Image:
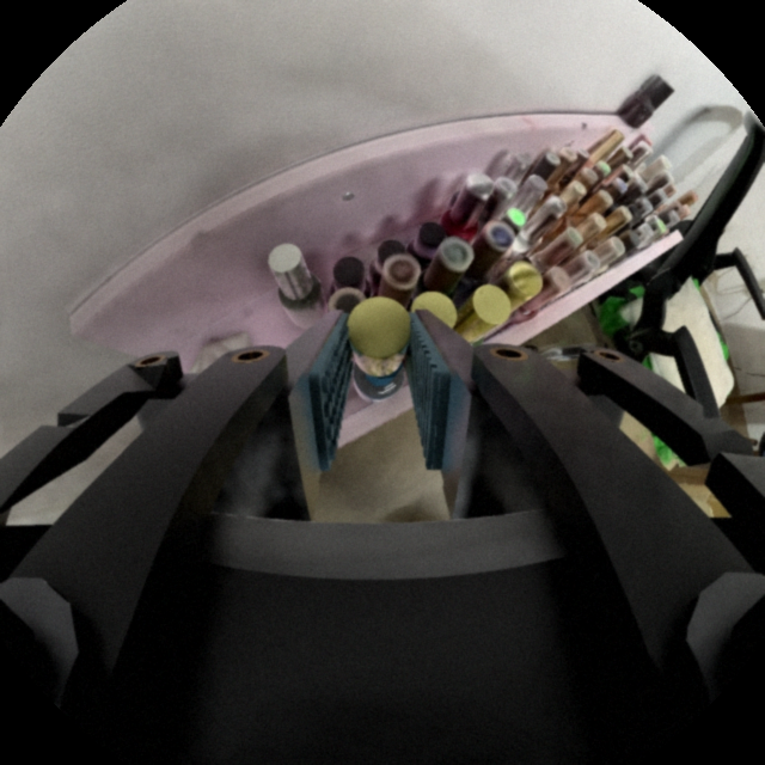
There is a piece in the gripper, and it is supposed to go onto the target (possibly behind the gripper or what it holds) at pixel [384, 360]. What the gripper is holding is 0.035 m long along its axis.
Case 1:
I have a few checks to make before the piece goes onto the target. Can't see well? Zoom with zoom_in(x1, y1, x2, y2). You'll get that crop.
zoom_in(300, 270, 420, 390)
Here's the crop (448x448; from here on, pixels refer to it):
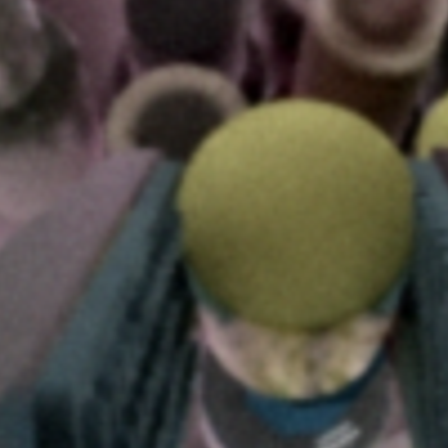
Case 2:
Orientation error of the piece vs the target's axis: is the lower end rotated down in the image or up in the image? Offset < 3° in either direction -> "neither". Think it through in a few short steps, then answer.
Lower end at (295, 306)
30 mm back along its center line: (297, 227)
If it were straight, that would be at (315, 236)
The difference has a component of 8.4 px up in the image
At about 11.01 px/mm, that's 8.4 / 11.01 = 0.8 mm
Its upper end leans asin(0.8 / 30) = 2° that way, so its lower end points down in the image
Answer: neither
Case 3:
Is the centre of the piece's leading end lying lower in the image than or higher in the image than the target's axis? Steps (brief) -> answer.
Lower end at (295, 306), target at (316, 339)
Gap along the axis ≈ 2.1 mm
Pushed straight on, it lands at (294, 310)
Its miss has a component of 29.2 px up in the image
Scale that way ≈ 8.65 px/mm
Offset = 29.2 / 8.65 = 3.4 mm
Answer: Higher
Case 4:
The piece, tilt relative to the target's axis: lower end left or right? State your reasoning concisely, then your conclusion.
Lower end at (295, 306)
30 mm back along its center line: (297, 227)
If it were straight, that would be at (315, 236)
The difference has a component of 18.2 px left
At about 11.45 px/mm, that's 18.2 / 11.45 = 1.6 mm
Its upper end leans asin(1.6 / 30) = 3° that way, so its lower end points right
Answer: Right
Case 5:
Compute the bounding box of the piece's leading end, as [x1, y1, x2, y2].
[202, 217, 388, 398]
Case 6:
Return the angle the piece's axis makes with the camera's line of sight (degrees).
13°
